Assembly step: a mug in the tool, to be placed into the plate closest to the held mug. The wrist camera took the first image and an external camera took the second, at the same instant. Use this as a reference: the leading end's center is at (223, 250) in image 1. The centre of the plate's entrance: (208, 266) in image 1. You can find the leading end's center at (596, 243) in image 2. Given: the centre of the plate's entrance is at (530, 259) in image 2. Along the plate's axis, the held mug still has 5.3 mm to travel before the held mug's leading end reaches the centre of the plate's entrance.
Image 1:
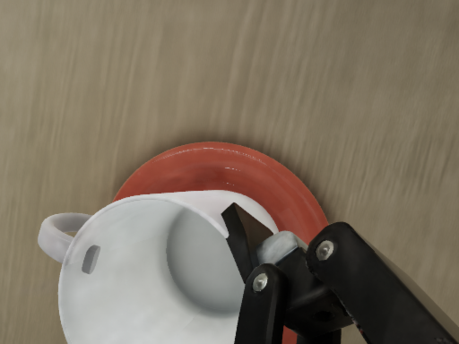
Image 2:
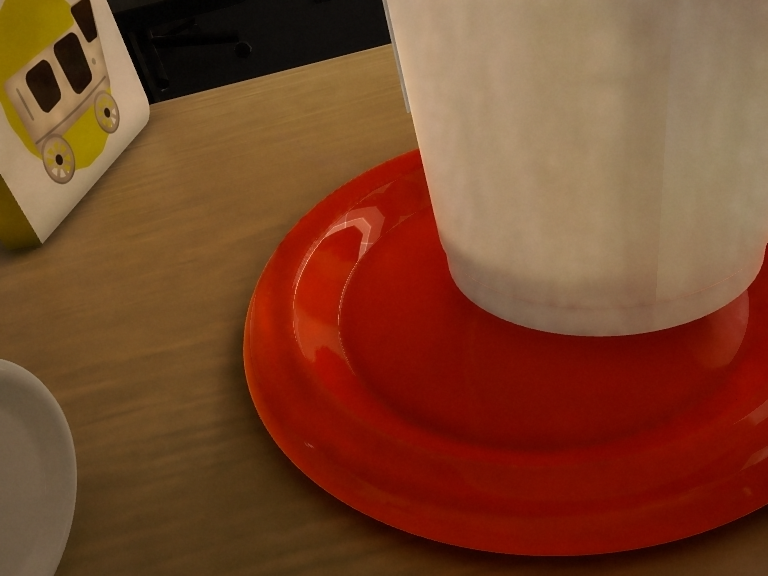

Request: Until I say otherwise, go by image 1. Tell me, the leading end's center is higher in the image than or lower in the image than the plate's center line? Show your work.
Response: Leading end at (223, 250), plate at (208, 266)
Gap along the axis ≈ 5.3 mm
Pushed straight in, it lands at (225, 248)
Its miss has a component of 19.6 px up in the image
Scale that way ≈ 1.79 px/mm
Offset = 19.6 / 1.79 = 10.9 mm
So: higher
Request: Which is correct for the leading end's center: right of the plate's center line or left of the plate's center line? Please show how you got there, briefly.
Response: Leading end at (223, 250), plate at (208, 266)
Gap along the axis ≈ 5.3 mm
Pushed straight in, it lands at (225, 248)
Its miss has a component of 17.1 px right
Scale that way ≈ 1.77 px/mm
Offset = 17.1 / 1.77 = 9.7 mm
So: right
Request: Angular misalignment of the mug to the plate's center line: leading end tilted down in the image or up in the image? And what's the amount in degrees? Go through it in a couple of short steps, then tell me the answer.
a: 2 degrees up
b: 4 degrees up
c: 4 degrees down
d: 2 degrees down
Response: Leading end at (223, 250)
50 mm back along its center line: (189, 277)
If it were straight, that would be at (197, 281)
The difference has a component of 4.1 px up in the image
At about 2.37 px/mm, that's 4.1 / 2.37 = 1.7 mm
Its tail end leans asin(1.7 / 50) = 2° that way, so its leading end points down in the image
So: d
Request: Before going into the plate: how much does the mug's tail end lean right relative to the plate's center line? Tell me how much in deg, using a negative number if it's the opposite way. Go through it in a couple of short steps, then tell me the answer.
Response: Leading end at (223, 250)
50 mm back along its center line: (189, 277)
If it were straight, that would be at (197, 281)
The difference has a component of 8.2 px left
At about 2.34 px/mm, that's 8.2 / 2.34 = 3.5 mm
Its tail end leans asin(3.5 / 50) = 4° that way, so its leading end points right
So: -4
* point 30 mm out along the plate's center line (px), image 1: (193, 285)
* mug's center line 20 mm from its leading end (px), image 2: (595, 159)
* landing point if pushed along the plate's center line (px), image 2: (596, 263)
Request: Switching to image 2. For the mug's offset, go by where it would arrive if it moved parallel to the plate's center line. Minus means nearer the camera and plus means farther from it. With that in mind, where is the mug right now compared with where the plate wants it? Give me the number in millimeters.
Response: -2.4 mm
